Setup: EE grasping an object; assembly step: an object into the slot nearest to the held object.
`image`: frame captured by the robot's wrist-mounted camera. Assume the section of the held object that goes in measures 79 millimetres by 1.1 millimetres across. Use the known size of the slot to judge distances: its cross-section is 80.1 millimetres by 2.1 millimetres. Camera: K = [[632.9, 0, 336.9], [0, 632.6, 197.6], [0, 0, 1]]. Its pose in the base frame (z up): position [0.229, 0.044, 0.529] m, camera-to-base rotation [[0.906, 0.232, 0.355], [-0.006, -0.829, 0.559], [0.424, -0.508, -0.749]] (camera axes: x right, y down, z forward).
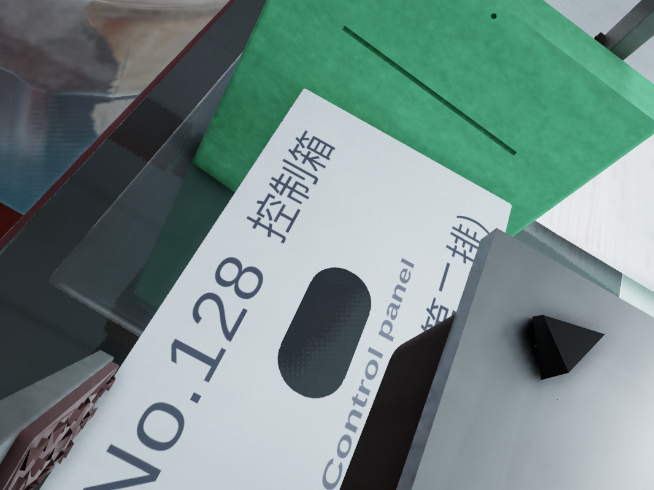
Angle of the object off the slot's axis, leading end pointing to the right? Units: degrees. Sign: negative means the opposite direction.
-4
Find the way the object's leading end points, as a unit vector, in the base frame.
[0.38, 0.92, 0.01]
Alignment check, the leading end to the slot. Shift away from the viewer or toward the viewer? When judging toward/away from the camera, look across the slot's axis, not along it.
Away
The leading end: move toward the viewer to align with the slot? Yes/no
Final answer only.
No
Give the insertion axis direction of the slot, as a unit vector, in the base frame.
[0.45, 0.90, 0.00]
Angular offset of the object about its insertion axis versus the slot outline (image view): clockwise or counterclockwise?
counterclockwise
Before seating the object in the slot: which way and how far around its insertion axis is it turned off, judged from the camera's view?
counterclockwise 5°
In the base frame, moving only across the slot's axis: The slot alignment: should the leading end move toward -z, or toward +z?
-z
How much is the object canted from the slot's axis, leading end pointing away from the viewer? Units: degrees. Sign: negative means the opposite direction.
-1
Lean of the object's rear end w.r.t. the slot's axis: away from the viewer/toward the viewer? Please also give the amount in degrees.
1° away
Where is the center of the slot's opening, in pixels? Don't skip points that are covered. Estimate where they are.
(430, 91)
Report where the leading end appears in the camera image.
(408, 147)
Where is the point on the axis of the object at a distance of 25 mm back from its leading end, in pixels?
(386, 199)
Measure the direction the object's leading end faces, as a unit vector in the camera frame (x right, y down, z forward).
[0.35, -0.68, 0.64]
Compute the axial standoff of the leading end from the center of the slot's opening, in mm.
36.9
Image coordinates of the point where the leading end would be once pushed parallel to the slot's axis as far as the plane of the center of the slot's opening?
(441, 88)
